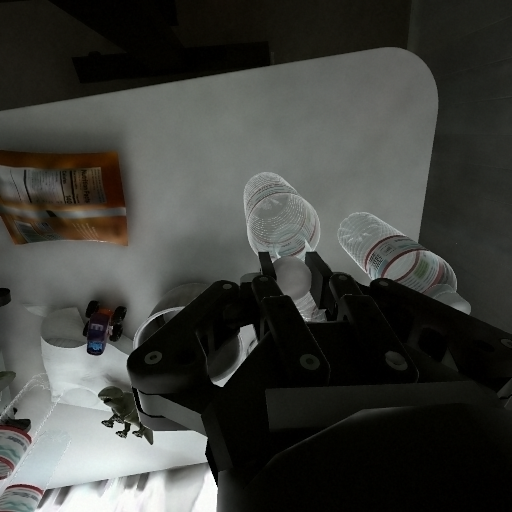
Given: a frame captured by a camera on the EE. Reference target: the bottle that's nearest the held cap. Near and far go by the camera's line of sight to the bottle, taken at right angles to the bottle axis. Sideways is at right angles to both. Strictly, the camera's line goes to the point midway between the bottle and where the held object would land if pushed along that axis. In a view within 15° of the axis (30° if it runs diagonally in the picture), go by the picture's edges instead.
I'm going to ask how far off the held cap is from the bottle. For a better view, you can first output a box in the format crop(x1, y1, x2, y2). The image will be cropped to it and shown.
crop(220, 200, 340, 320)
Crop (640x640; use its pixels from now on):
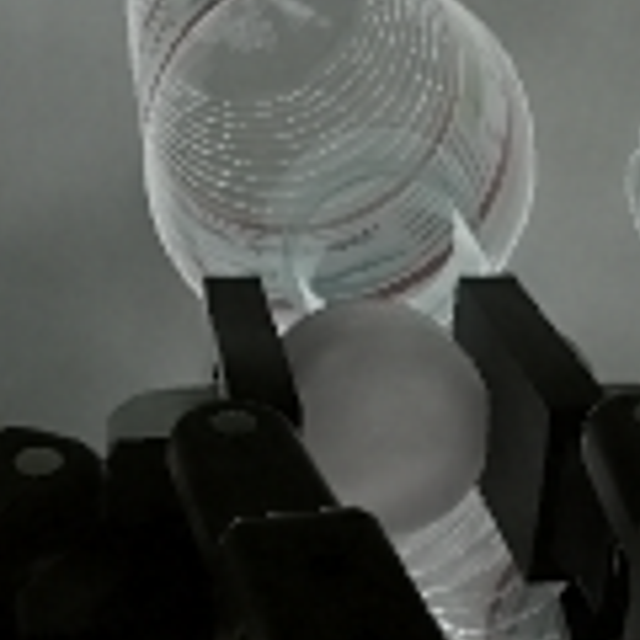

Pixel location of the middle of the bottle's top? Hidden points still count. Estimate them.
[382, 258]

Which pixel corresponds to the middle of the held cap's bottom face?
[362, 406]

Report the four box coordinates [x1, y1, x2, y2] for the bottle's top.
[282, 163, 482, 346]

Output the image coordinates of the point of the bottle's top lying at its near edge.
[346, 170]

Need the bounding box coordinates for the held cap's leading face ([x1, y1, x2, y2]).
[251, 297, 472, 509]

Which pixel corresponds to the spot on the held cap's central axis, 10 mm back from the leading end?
[379, 433]

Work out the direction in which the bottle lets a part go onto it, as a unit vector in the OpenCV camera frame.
[-0.08, -0.44, 0.89]

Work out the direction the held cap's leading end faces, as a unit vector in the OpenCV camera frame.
[-0.07, -0.24, 0.97]

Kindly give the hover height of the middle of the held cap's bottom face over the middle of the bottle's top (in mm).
26

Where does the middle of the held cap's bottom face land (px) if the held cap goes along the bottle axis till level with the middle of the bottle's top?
[327, 311]

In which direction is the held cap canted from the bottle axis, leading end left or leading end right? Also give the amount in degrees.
5° left

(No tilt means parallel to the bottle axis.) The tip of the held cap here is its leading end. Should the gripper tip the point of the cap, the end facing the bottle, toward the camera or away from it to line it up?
Toward the camera

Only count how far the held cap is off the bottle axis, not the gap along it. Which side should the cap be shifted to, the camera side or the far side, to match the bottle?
The camera side, 4 mm.

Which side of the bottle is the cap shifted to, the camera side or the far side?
The far side, 4 mm.
